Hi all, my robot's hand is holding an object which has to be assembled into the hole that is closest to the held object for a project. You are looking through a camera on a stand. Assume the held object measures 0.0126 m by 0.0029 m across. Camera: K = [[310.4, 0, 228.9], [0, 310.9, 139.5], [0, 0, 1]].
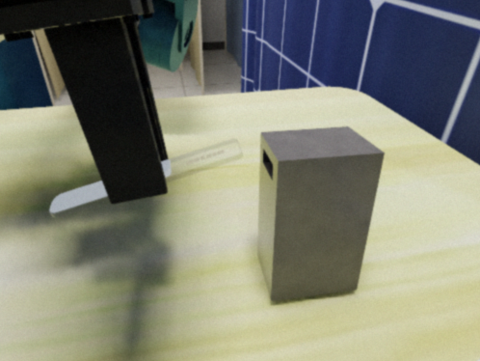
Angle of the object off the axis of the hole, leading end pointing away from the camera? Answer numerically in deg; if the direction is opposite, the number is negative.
-6.6

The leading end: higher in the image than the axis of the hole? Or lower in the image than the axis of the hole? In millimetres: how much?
Higher, 8.5 mm

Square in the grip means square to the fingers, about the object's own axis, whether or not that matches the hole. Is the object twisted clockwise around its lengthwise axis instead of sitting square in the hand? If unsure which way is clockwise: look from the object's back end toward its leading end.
Yes
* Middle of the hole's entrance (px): (267, 163)
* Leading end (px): (240, 147)
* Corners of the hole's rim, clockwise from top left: (263, 148), (273, 165), (272, 181), (262, 162)
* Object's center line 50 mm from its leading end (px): (134, 180)
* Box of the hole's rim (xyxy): [262, 148, 273, 181]
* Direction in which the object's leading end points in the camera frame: [0.95, -0.31, 0.02]
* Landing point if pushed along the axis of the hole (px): (265, 145)
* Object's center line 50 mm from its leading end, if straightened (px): (126, 155)
